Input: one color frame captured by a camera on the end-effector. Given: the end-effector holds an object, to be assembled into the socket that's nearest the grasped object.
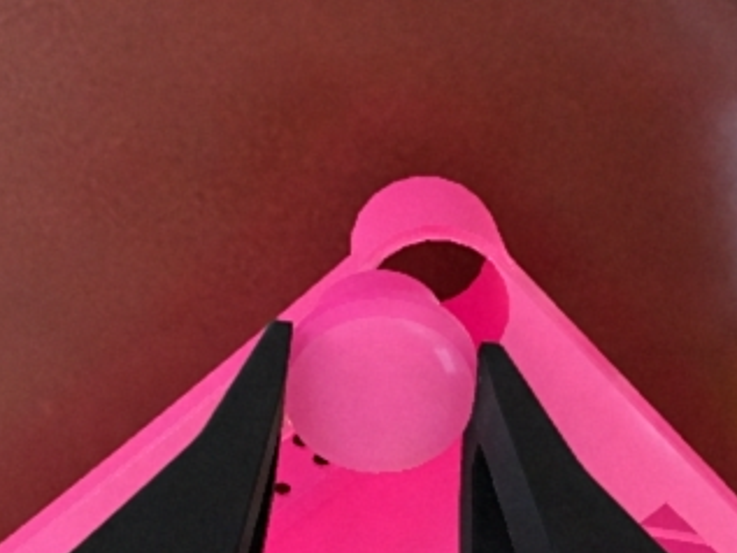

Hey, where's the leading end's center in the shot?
[377, 331]
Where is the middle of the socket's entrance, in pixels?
[435, 308]
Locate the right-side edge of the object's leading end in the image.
[445, 324]
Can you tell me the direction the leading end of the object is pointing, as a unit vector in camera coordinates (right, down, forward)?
[0.00, -0.25, 0.97]
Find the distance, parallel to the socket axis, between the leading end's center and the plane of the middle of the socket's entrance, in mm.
2 mm
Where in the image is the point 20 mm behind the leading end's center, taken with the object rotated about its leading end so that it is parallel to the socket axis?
[378, 388]
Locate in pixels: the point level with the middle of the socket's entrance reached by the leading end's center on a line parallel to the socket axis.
[377, 326]
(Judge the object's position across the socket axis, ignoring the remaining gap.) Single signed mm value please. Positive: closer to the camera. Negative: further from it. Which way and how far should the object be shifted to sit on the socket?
2
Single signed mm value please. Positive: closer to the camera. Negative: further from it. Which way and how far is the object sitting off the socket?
-2
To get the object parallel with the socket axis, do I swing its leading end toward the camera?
no
